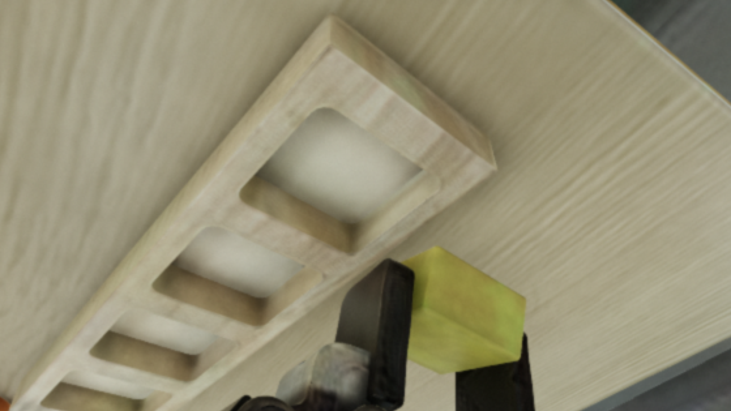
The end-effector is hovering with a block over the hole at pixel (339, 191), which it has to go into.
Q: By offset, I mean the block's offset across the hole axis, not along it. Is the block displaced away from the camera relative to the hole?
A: Yes
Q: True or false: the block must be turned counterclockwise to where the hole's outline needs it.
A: False
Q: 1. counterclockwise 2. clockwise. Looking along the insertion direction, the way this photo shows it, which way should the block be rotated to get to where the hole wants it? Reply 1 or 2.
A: 2
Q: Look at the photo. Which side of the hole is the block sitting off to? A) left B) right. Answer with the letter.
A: B
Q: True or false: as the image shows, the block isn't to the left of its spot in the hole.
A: True
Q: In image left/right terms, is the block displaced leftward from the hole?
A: No
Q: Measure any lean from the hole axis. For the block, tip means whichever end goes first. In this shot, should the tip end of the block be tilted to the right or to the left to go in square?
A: It should be tilted to the left.
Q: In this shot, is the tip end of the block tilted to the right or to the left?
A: It's tilted to the right.
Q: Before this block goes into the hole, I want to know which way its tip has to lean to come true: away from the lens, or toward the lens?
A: Away from the lens
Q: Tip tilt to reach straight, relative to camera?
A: 9° away from the camera.
